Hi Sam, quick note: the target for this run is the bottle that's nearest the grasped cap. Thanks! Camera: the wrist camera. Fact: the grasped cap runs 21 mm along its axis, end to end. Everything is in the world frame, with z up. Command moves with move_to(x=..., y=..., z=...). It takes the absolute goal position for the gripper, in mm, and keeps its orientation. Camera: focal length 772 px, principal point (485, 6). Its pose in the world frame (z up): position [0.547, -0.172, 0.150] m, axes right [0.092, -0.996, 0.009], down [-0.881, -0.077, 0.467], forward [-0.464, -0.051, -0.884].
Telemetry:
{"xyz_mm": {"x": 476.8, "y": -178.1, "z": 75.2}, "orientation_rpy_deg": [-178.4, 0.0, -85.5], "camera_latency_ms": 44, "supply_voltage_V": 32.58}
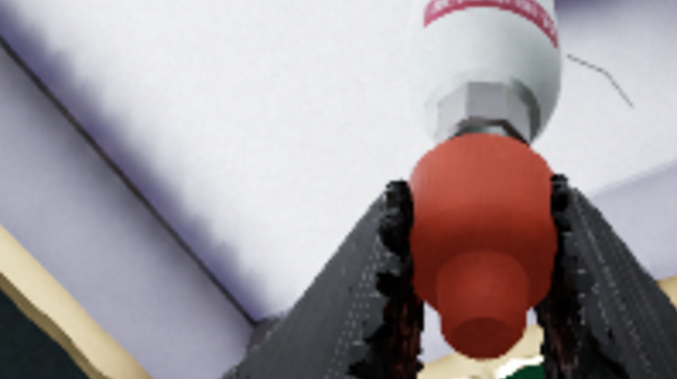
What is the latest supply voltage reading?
32.58 V
